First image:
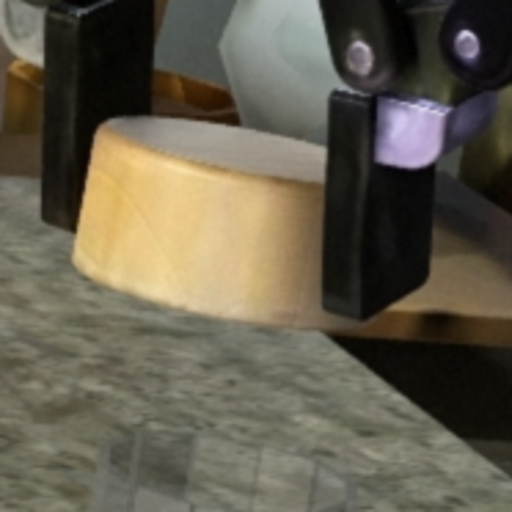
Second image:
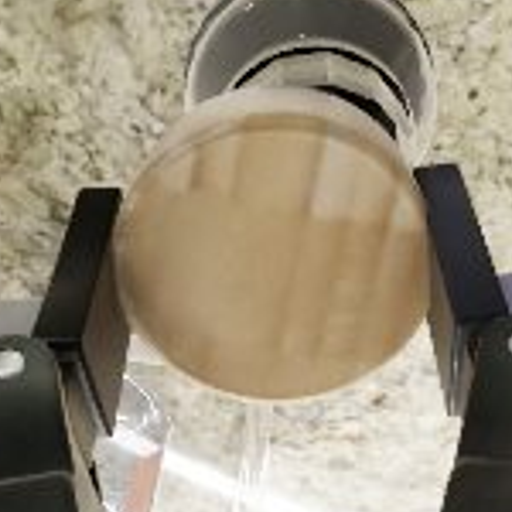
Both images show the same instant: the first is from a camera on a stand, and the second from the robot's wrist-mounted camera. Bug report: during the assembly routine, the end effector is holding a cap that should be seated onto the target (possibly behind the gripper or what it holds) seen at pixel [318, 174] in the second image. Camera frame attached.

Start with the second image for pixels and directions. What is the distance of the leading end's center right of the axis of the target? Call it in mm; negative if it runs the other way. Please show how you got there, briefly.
Leading end at [276, 219], target at [318, 174]
Gap along the axis ≈ 27.7 mm
Pushed straight on, it lands at [278, 164]
Its miss has a component of 39.6 px left
Scale that way ≈ 4.85 px/mm
Offset = 39.6 / 4.85 = 8.2 mm
Answer: -8.2
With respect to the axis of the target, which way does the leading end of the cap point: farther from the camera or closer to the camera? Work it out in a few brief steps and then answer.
If it were straight, the cap would be seen about 25° from end-on
It's seen about 21° from end-on
Its tail end leans 25 - 21 = 4° closer to the camera, so its leading end points farther from the camera
Answer: farther
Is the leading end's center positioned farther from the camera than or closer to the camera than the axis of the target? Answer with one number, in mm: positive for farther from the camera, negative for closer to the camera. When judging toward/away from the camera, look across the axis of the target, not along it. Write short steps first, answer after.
The second image: leading end at [276, 219], target at [318, 174]
The first image: leading end at [223, 291], target at [228, 472]
Let g be the gap along the axis, d the offset away from the second image's camera, and s the offset to the right in the second image
s ≈ -8.2 mm
In the second image it looks 7.4 mm out along the axis: 0.37 g + 0.93 d + 0.06 s = 7.4
In the first image it looks 28.4 mm out along the axis: 0.96 g - 0.23 d - 0.15 s = 28.4
Solving: g = 27.7 mm, d = -2.5 mm
Answer: -2.5
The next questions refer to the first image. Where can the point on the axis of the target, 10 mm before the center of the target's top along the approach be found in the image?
[238, 413]
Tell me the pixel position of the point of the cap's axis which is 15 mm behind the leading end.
[241, 200]
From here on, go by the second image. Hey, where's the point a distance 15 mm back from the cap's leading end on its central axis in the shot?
[274, 253]
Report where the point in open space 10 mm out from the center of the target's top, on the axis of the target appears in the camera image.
[320, 192]
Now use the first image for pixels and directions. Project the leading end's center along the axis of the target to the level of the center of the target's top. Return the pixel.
[197, 455]
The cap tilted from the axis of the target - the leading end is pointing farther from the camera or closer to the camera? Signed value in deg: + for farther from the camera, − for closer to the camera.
-3
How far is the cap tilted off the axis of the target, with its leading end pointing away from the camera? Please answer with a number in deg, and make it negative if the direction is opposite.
-3
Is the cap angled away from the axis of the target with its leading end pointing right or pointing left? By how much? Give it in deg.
2 deg left
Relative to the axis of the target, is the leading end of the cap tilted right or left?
left
